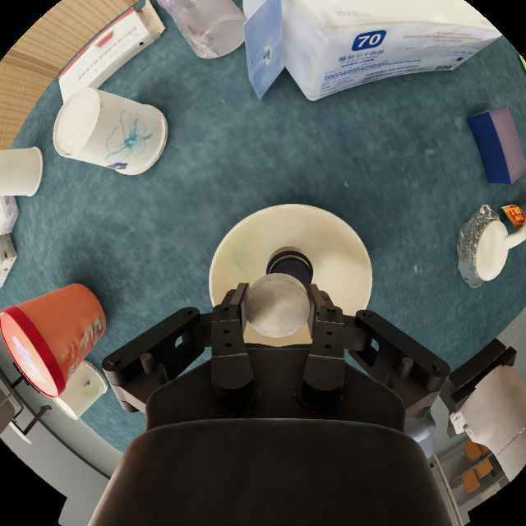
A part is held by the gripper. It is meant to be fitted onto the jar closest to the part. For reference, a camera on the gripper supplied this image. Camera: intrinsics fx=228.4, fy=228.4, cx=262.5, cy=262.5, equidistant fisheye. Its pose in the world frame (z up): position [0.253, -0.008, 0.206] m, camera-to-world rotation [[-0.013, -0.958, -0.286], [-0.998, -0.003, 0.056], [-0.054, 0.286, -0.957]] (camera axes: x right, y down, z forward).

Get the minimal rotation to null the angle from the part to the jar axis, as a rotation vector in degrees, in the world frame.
[0, -1, 0]
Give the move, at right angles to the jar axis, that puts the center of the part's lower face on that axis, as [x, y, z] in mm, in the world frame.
[2.8, -10.5, 0.0]
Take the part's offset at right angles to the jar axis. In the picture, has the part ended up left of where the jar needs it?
Yes
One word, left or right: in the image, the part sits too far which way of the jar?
left
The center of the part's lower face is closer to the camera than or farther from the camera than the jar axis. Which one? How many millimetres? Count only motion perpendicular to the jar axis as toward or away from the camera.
2 mm farther
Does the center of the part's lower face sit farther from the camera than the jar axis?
Yes
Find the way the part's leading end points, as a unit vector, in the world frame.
[-0.02, 0.00, -1.00]
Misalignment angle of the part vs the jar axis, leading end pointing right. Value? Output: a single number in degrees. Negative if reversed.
0
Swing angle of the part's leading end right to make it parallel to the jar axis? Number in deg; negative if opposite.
0
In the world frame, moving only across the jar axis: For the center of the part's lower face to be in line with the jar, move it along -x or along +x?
+x
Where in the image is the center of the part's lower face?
[277, 301]
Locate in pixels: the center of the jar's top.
[290, 279]
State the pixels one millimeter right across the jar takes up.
1.3
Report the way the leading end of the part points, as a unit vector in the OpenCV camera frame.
[0.06, -0.27, 0.96]
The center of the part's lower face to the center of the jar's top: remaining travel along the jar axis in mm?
34 mm
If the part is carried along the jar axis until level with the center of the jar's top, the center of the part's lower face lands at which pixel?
[277, 282]
